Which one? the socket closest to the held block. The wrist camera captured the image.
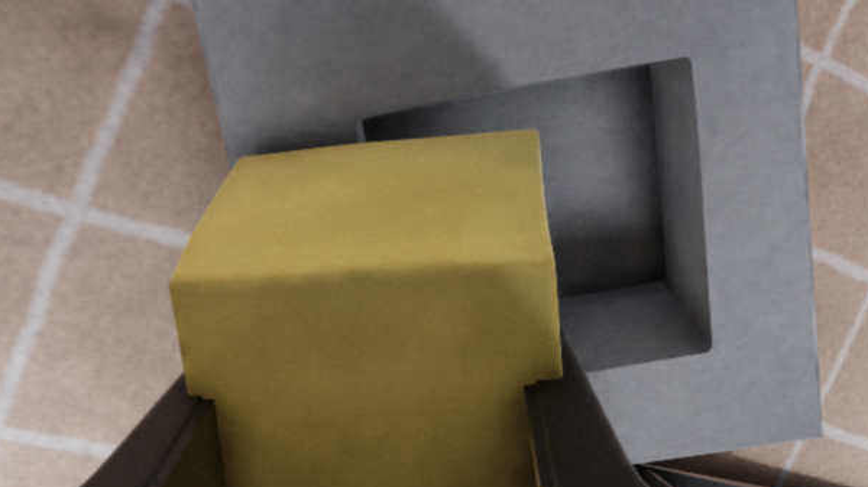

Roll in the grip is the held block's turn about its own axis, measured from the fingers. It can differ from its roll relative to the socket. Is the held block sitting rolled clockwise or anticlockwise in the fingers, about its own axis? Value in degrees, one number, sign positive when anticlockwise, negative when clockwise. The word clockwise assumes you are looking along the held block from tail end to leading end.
-1
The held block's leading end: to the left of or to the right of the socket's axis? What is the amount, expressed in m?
Left, 0.018 m
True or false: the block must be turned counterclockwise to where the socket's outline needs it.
True
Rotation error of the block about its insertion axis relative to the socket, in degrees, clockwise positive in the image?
+4
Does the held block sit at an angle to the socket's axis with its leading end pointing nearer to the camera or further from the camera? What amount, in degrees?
Further, 2°
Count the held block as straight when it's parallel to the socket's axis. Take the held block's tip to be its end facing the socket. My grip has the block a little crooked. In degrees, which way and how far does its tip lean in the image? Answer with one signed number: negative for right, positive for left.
-5°
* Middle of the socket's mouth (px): (542, 238)
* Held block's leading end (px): (398, 279)
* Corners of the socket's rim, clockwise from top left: (353, 115), (691, 55), (718, 355), (408, 401)
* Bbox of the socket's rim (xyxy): [353, 55, 718, 401]
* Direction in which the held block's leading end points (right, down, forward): [0.13, -0.30, 0.95]
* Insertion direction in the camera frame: [0.04, -0.31, 0.95]
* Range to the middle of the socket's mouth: 13.7 cm
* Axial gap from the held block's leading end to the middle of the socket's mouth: 0.005 m
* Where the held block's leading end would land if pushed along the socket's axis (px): (396, 263)
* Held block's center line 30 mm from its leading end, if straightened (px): (414, 422)
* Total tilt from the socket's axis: 5°
